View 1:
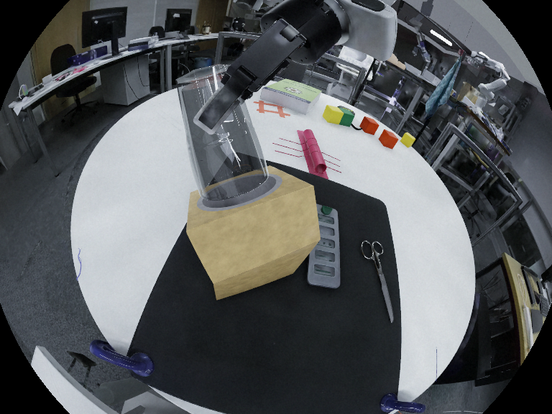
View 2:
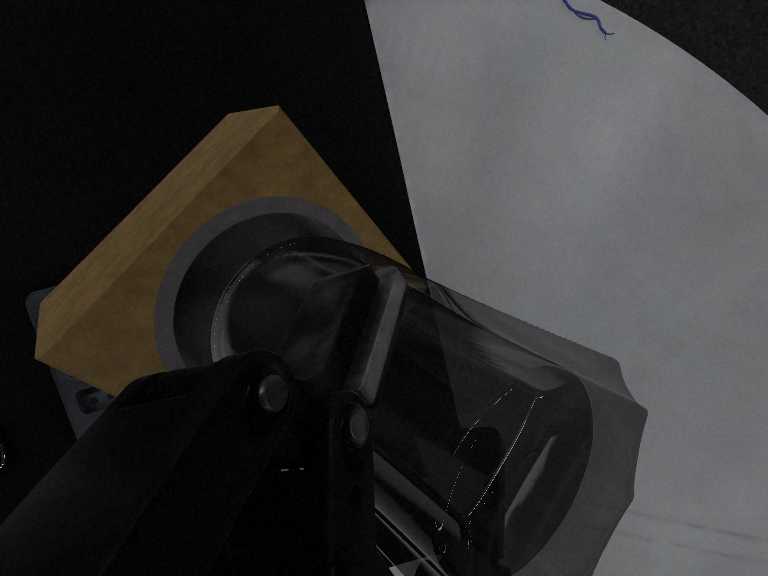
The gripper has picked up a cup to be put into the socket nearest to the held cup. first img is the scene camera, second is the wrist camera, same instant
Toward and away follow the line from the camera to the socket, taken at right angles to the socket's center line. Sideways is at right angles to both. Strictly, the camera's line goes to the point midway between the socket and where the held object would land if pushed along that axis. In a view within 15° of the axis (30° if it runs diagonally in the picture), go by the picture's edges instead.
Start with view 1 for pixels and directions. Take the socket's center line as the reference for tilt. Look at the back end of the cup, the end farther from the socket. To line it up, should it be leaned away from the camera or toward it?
Away
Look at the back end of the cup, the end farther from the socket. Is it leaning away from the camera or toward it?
Toward it
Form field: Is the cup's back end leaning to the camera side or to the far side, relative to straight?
The back end leans 4° to the camera side.
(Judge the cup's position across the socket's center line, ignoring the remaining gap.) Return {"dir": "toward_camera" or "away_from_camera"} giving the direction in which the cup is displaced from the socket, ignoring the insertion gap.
{"dir": "away_from_camera"}
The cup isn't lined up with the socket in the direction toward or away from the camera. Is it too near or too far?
Too far
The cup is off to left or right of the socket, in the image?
Left
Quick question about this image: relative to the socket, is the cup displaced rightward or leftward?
It's displaced leftward.
